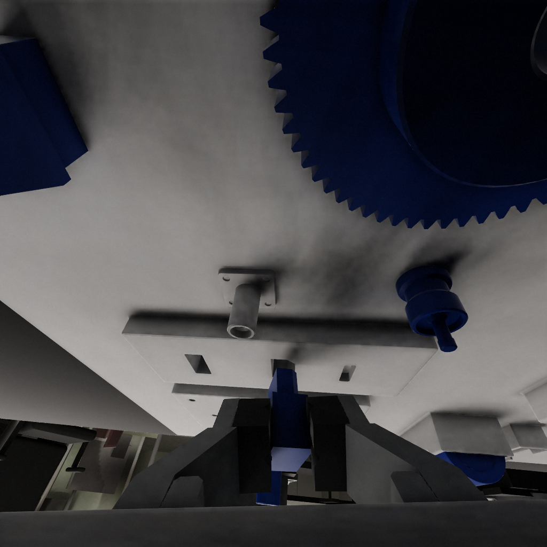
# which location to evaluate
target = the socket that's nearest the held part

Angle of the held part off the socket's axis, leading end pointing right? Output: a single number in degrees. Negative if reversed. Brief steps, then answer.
Leading end at (282, 380)
20 mm back along its center line: (284, 437)
If it were straight, that would be at (279, 440)
The difference has a component of 5.3 px right
At about 3.02 px/mm, that's 5.3 / 3.02 = 1.8 mm
Its tail end leans asin(1.8 / 20) = 5° that way, so its leading end points left
Answer: -5
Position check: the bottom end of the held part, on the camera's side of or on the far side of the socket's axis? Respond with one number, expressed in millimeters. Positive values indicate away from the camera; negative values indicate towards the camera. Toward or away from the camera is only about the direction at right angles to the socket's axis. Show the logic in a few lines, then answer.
Leading end at (282, 380), socket at (283, 369)
Gap along the axis ≈ 7.5 mm
Pushed straight in, it lands at (283, 361)
Its miss has a component of 7.6 px towards the camera
Scale that way ≈ 1.01 px/mm
Offset = 7.6 / 1.01 = 7.5 mm
Answer: -7.5
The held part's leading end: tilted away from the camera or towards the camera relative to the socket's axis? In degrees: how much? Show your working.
Leading end at (282, 380)
20 mm back along its center line: (284, 437)
If it were straight, that would be at (279, 440)
The difference has a component of 2.0 px towards the camera
At about 0.66 px/mm, that's 2.0 / 0.66 = 3.0 mm
Its tail end leans asin(3.0 / 20) = 9° that way, so its leading end points away from the camera
Answer: 9 deg away
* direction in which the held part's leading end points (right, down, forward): [-0.01, -0.62, 0.79]
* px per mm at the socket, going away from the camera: 1.0
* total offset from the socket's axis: 7.5 mm
